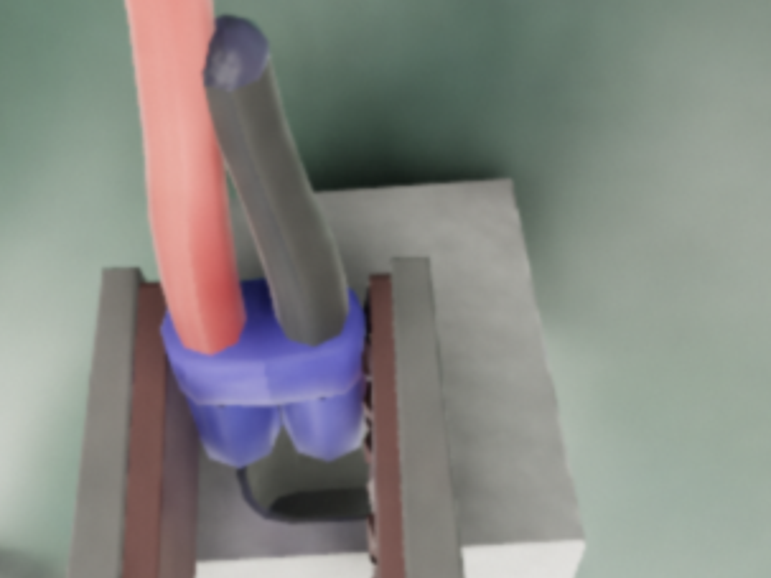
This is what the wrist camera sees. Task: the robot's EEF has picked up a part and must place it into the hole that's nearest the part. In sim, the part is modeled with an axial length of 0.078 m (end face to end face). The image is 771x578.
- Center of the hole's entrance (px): (340,467)
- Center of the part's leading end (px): (283,427)
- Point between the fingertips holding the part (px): (274,310)
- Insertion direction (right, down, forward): [0.08, 0.61, 0.79]
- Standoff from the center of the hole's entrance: 1 mm
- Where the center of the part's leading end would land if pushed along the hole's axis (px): (283,432)
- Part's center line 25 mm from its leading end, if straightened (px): (267,302)
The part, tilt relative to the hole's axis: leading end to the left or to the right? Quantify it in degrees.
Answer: Right, 1°
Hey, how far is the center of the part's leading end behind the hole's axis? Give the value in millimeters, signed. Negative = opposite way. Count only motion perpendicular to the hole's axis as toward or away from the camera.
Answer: +4
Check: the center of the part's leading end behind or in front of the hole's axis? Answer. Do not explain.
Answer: Behind
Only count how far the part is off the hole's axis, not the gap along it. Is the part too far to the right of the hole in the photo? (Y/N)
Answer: N
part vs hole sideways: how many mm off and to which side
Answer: 6 mm, left
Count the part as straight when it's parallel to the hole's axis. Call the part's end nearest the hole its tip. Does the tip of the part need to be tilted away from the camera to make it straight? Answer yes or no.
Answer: no
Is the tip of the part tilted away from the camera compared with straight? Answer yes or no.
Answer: yes
